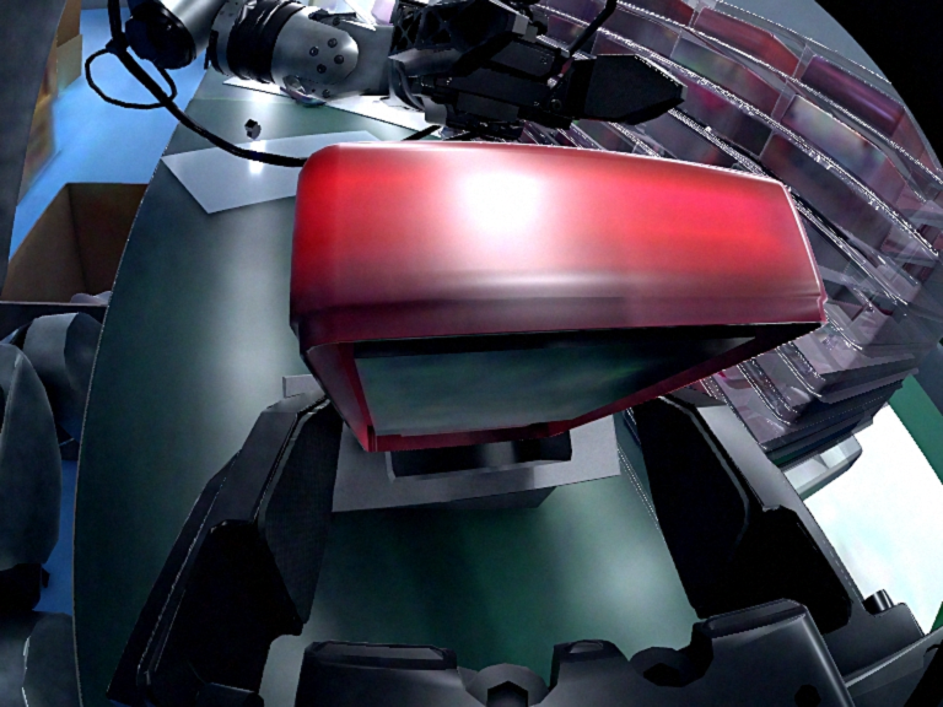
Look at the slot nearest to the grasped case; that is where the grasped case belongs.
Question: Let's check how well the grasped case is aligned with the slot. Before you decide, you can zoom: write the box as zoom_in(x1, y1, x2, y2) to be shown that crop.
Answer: zoom_in(190, 140, 680, 630)
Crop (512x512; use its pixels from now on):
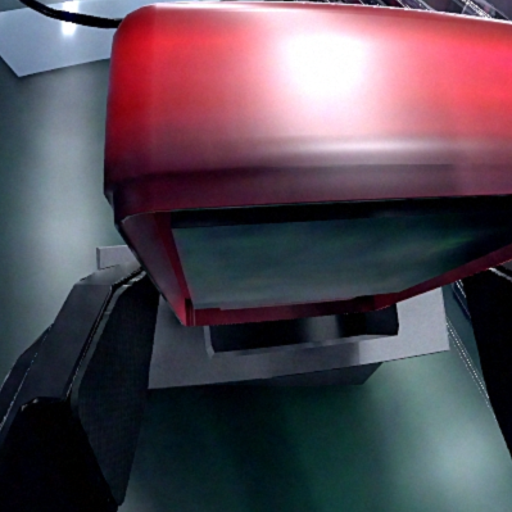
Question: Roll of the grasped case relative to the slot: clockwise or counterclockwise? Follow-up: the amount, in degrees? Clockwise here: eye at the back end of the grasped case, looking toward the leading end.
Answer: 1 deg clockwise
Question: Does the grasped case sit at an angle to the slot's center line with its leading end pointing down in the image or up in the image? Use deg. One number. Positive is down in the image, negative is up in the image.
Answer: 4
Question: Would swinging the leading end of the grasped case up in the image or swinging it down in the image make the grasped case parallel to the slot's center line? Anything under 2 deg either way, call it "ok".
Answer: Up
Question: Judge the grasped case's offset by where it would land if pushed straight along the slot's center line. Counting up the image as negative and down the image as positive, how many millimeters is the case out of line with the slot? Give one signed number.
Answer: -7.6 mm
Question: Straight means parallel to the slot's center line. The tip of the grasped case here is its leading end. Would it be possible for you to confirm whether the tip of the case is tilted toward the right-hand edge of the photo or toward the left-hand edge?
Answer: It is tilted toward the left-hand edge.
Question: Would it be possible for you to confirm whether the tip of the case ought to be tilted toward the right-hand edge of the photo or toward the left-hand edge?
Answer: It ought to be tilted toward the right-hand edge.
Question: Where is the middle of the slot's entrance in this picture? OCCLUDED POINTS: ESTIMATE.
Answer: x=302, y=314
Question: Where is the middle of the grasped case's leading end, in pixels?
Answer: x=278, y=288
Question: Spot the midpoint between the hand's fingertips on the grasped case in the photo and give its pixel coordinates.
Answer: x=313, y=263
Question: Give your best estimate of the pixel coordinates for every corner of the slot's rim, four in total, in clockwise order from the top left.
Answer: x=199, y=289, x=391, y=269, x=400, y=335, x=207, y=359
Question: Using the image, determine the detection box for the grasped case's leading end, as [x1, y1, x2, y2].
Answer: [181, 250, 372, 327]
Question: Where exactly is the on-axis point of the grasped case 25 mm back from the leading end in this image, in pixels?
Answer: x=291, y=273
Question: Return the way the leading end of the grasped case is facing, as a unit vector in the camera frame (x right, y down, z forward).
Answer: [-0.16, 0.27, 0.95]
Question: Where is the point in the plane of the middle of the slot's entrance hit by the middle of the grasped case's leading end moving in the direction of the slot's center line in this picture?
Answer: x=277, y=289
